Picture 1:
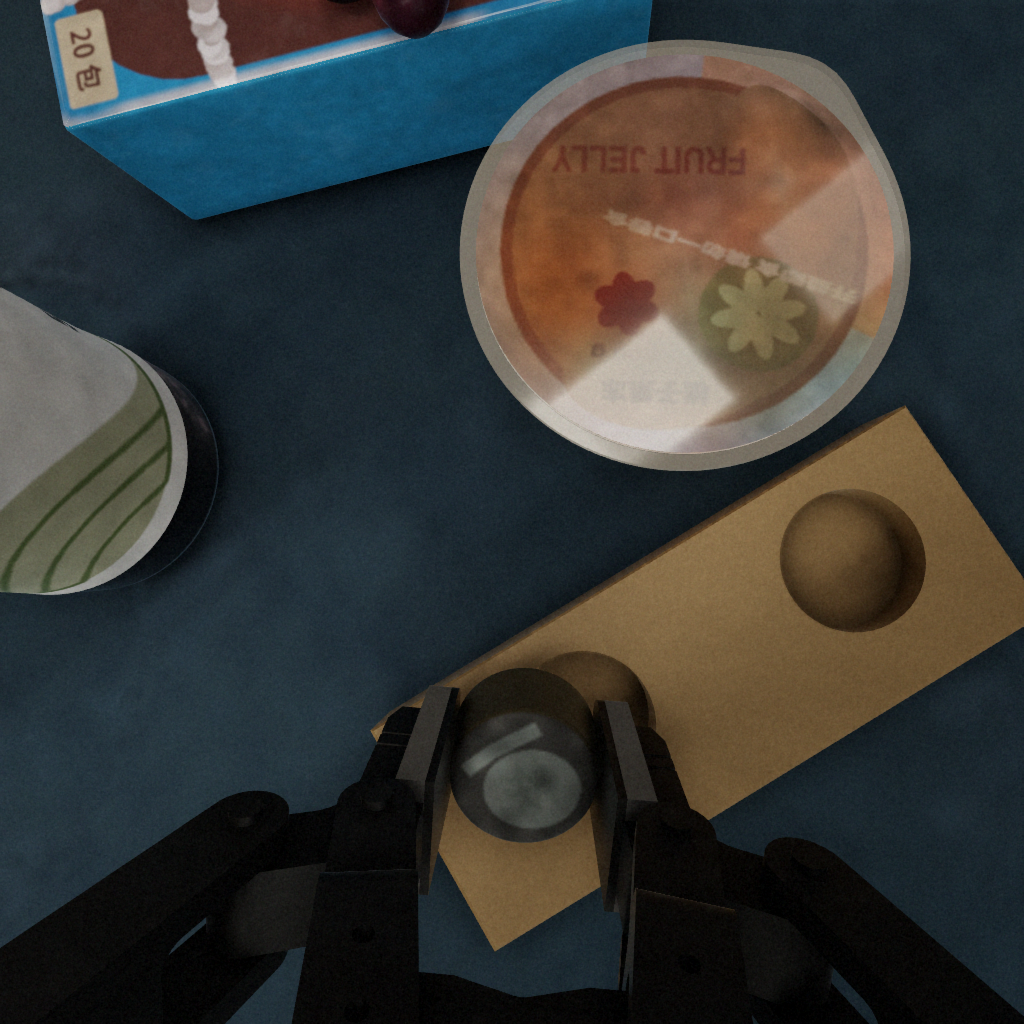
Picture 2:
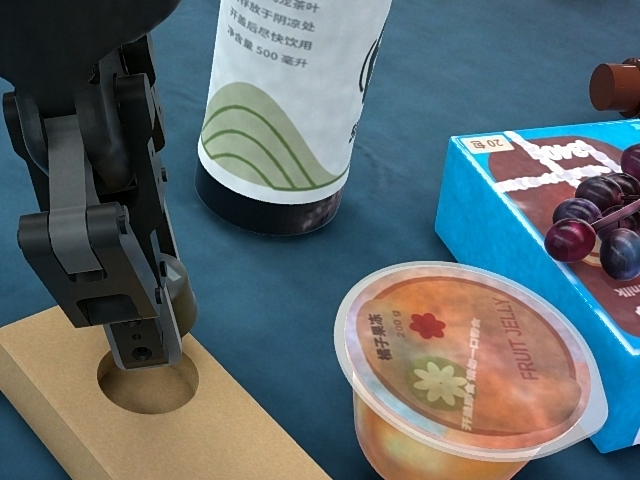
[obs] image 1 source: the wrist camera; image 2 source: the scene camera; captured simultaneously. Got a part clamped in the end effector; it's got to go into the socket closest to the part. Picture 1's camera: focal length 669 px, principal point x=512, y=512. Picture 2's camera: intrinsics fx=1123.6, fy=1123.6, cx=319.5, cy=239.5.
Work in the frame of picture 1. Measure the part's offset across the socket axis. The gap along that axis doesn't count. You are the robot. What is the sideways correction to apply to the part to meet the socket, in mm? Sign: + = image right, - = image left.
+14 mm

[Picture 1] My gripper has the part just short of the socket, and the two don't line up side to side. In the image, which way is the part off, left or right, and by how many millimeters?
Left, 14 mm

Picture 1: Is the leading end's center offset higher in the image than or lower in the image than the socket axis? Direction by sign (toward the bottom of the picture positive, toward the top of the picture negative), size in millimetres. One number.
-1

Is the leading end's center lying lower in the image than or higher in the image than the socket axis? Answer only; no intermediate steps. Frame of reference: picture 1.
Higher

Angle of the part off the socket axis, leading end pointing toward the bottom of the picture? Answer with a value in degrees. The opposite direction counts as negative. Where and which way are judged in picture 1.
-17

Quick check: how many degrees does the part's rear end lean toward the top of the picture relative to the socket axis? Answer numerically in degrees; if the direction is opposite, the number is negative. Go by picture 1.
-17
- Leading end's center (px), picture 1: x=524, y=732
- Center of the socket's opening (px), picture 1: x=583, y=724
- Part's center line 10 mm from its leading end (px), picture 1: x=523, y=757
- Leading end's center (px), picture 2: x=154, y=317
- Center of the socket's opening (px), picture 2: x=148, y=376
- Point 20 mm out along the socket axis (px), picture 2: x=154, y=334
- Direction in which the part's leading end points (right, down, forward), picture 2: [0.10, 0.74, 0.66]
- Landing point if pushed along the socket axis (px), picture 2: x=149, y=347
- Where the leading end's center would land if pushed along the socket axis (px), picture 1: x=525, y=717
